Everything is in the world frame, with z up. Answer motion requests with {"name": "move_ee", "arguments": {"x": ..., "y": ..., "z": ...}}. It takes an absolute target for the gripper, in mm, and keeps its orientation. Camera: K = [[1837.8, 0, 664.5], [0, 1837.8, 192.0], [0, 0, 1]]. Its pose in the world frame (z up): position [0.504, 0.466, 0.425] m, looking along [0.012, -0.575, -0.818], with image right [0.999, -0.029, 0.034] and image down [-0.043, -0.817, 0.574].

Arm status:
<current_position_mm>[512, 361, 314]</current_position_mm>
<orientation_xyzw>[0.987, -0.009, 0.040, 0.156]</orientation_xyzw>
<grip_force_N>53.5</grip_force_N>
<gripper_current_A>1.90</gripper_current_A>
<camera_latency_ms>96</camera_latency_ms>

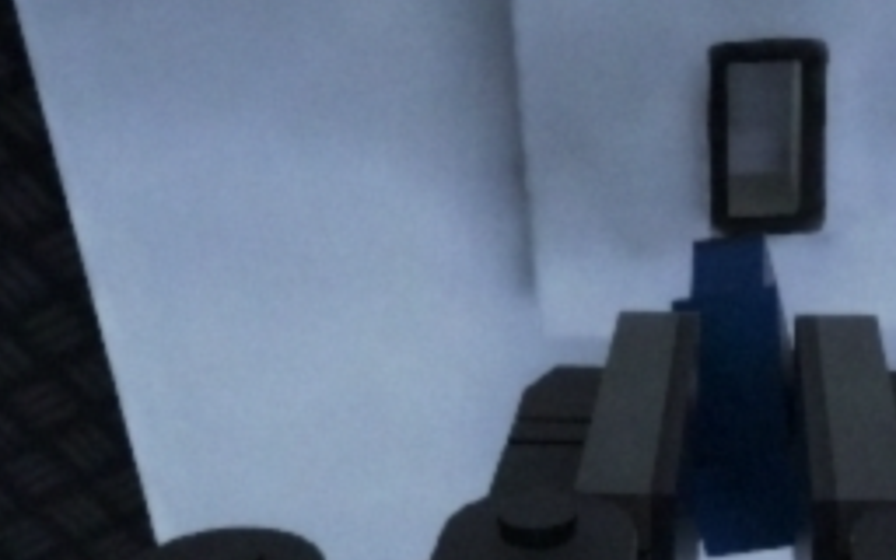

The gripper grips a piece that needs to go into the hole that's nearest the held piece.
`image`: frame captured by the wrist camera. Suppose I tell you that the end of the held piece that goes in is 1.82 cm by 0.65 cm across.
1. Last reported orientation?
[0.987, -0.009, 0.040, 0.156]

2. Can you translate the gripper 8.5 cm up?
{"name": "move_ee", "arguments": {"x": 512, "y": 361, "z": 399}}
